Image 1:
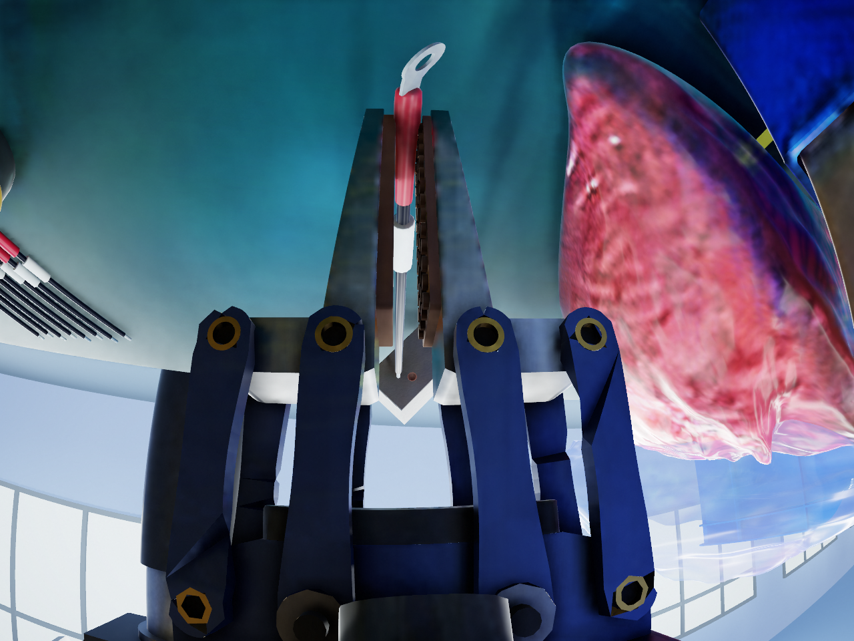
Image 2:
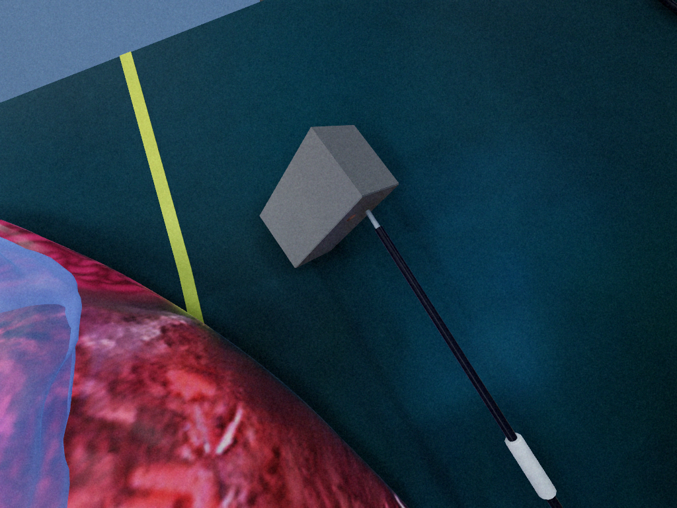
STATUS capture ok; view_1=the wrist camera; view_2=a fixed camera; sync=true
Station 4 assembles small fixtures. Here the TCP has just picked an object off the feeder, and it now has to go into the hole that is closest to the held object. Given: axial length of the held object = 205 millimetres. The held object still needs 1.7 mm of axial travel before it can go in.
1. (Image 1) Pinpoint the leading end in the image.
(398, 376)
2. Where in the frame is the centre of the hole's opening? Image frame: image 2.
(351, 217)
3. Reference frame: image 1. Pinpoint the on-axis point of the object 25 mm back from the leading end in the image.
(398, 361)
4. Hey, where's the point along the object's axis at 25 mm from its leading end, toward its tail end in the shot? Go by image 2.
(395, 254)
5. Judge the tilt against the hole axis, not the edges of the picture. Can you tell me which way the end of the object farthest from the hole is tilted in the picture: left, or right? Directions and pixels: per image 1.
Right
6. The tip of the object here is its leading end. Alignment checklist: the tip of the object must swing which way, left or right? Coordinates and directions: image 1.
right
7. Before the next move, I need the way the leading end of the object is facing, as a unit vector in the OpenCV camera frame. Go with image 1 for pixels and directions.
[-0.07, 0.45, 0.89]
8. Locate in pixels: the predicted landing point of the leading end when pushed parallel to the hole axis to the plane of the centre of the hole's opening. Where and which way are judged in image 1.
(398, 377)
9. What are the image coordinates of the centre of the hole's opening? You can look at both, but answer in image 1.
(412, 376)
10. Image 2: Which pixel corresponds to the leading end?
(367, 210)
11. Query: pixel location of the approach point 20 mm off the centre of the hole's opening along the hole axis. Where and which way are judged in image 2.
(375, 251)
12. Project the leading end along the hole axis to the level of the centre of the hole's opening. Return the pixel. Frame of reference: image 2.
(365, 207)
